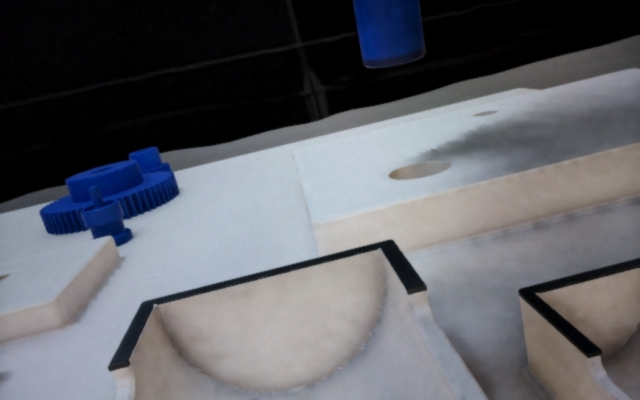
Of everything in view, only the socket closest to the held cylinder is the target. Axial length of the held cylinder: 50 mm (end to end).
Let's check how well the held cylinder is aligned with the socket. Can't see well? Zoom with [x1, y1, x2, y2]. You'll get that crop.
[300, 0, 550, 250]
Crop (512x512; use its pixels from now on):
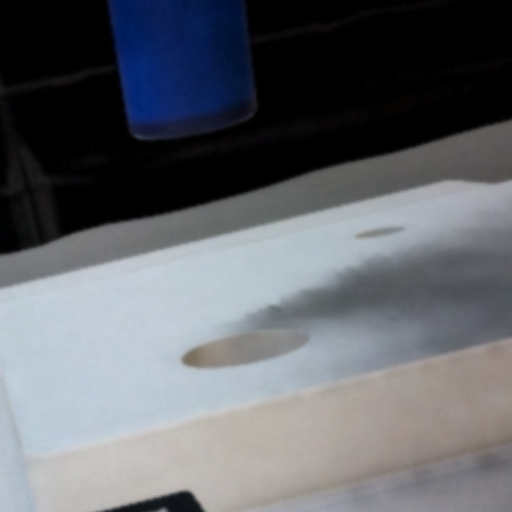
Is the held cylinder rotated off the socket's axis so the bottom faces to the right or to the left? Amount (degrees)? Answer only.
2° left
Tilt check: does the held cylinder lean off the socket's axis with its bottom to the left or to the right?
Left
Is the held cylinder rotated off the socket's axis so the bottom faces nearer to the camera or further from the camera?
Further
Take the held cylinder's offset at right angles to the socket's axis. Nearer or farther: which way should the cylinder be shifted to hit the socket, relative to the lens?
Nearer
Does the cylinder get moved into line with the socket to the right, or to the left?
right
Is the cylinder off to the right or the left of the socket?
It's off to the left.
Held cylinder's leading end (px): (193, 123)
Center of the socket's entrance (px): (244, 347)
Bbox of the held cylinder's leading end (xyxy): [130, 107, 257, 140]
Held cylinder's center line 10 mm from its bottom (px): (181, 42)
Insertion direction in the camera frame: [0.22, 0.94, 0.26]
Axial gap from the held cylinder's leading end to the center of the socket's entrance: 29.6 mm
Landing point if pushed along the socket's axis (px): (234, 345)
